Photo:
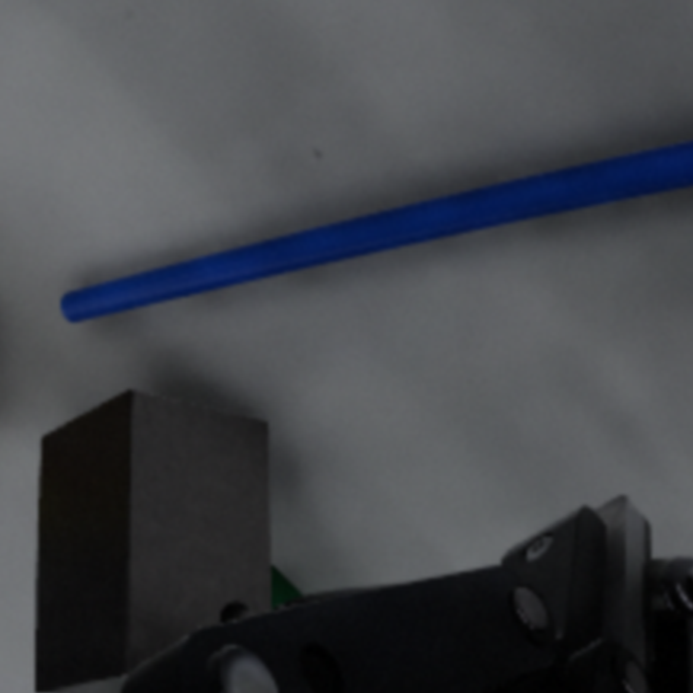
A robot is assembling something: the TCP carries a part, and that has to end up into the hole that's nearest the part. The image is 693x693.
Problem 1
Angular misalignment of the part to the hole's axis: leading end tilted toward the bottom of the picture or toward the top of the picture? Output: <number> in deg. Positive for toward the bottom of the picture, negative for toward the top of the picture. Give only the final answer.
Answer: -5
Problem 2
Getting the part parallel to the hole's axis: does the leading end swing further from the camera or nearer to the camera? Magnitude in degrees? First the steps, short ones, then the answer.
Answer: Leading end at (279, 612)
50 mm back along its center line: (399, 606)
If it were straight, that would be at (438, 572)
The difference has a component of 41.3 px nearer to the camera
At about 3.79 px/mm, that's 41.3 / 3.79 = 10.9 mm
Its rear end leans asin(10.9 / 50) = 13° that way, so its leading end points further from the camera
=> 13 degrees nearer
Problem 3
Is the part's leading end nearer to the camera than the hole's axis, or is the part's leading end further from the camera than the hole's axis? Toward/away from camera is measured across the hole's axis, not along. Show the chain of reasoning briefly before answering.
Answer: Leading end at (279, 612), hole at (237, 623)
Gap along the axis ≈ 12.9 mm
Pushed straight in, it lands at (244, 620)
Its miss has a component of 7.1 px further from the camera
Scale that way ≈ 3.54 px/mm
Offset = 7.1 / 3.54 = 2.0 mm
=> Further
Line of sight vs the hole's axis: 37 degrees
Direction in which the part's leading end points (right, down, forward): [-0.59, 0.17, 0.79]
